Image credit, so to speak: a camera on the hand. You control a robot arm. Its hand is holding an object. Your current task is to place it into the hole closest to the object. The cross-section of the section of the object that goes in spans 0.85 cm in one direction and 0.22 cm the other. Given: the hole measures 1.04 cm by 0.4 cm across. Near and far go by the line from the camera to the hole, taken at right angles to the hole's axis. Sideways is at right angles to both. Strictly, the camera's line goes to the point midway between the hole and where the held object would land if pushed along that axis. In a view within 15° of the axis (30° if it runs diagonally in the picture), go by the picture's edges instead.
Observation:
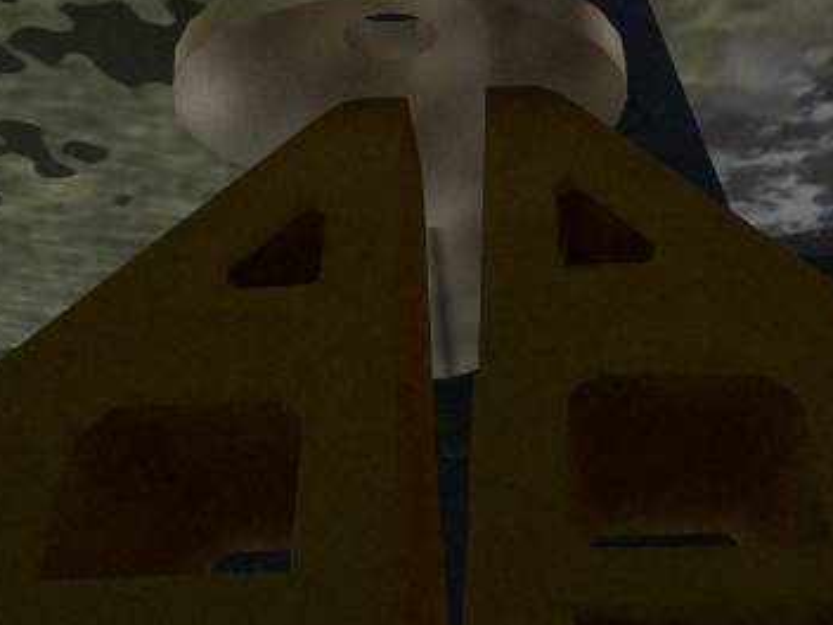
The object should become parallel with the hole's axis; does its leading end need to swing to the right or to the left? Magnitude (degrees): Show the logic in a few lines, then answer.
Leading end at (443,364)
50 mm back along its center line: (400,79)
If it were straight, that would be at (296,90)
The difference has a component of 96.3 px to the right
At about 18.15 px/mm, that's 96.3 / 18.15 = 5.3 mm
Its tail end leans asin(5.3 / 50) = 6° that way, so its leading end points to the left
Final answer: right, 6 degrees
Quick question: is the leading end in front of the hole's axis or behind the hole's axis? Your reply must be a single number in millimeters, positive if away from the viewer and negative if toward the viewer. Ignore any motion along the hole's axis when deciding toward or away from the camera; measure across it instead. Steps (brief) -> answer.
Leading end at (443,364), hole at (484,435)
Gap along the axis ≈ 18.3 mm
Pushed straight in, it lands at (476,428)
Its miss has a component of 10.4 px away from the viewer
Scale that way ≈ 11.0 px/mm
Offset = 10.4 / 11.0 = 0.9 mm
Final answer: +0.9
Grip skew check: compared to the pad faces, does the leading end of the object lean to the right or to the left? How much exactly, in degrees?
left, 1 degree
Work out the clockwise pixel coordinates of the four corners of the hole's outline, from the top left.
(427,413), (544,413), (543,458), (425,458)
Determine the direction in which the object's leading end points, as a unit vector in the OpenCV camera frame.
[0.05, 0.43, 0.90]
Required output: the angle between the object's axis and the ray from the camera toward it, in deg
18 degrees
